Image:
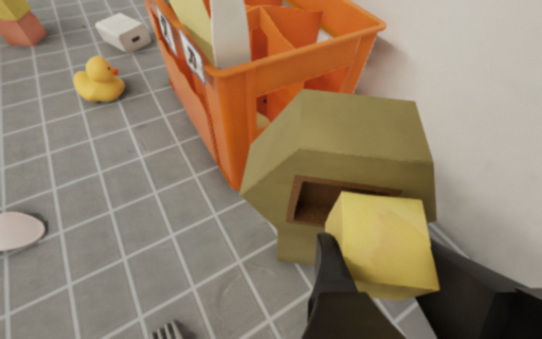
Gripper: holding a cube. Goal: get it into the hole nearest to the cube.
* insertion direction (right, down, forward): [0.12, -0.81, 0.58]
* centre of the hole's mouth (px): (336, 208)
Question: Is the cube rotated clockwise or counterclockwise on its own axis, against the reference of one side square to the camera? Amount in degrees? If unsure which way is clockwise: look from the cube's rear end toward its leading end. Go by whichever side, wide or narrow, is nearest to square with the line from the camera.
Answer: clockwise, 21.7°
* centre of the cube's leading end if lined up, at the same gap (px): (336, 212)
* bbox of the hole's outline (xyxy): [292, 181, 394, 229]
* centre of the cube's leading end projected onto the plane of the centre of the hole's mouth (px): (367, 206)
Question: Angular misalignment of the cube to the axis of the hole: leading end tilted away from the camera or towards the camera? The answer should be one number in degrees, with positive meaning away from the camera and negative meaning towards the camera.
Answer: -3.5
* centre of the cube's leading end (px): (368, 211)
